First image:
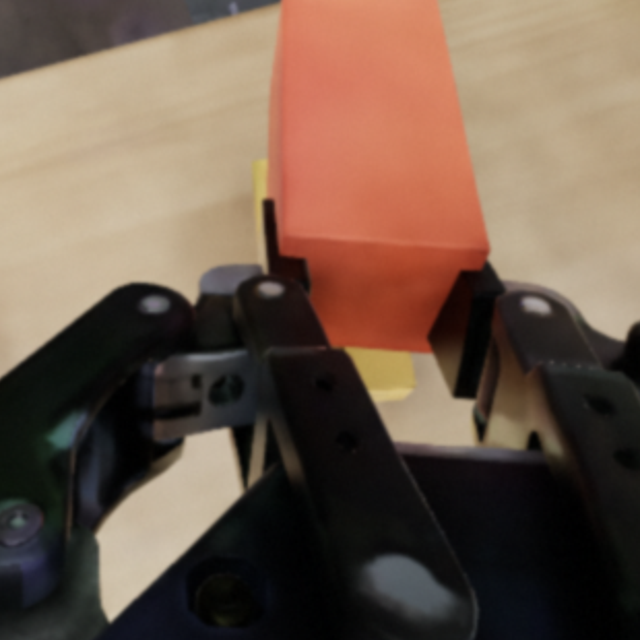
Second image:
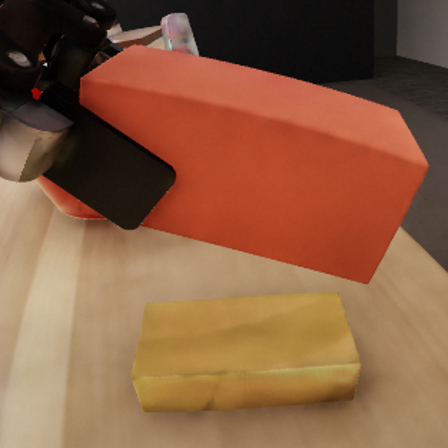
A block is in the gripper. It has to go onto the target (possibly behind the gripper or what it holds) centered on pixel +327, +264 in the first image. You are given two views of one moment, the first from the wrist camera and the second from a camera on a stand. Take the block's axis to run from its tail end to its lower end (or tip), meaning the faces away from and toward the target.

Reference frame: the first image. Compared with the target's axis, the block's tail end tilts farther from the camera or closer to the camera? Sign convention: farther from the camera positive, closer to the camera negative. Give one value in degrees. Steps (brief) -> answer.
If it were straight, the block would be seen about 23° from end-on
It's seen about 41° from end-on
Its tail end leans 41 - 23 = 18° farther from the camera, so its lower end points closer to the camera
Final answer: +18
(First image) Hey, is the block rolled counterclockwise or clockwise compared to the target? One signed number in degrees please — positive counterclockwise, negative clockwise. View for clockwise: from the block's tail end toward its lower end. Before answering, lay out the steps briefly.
Across its lower end, its midline runs from (266, 199) to (419, 211)
Matched to the target, that would run from (266, 208) to (417, 203)
So it's rolled about 8° clockwise
Final answer: -8
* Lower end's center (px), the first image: (342, 205)
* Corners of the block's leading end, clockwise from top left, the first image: (269, 92), (403, 101), (441, 358), (261, 342)
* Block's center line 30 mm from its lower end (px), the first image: (364, 116)
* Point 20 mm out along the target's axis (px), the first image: (333, 240)
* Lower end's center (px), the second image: (231, 210)
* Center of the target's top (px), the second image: (243, 330)
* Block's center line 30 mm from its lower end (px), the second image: (256, 111)
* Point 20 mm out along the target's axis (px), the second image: (239, 283)
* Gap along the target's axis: 45.2 mm
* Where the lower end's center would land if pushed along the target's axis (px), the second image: (242, 330)
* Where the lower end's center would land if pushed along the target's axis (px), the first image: (328, 265)
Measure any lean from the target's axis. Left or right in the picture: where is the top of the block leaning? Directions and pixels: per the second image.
Right
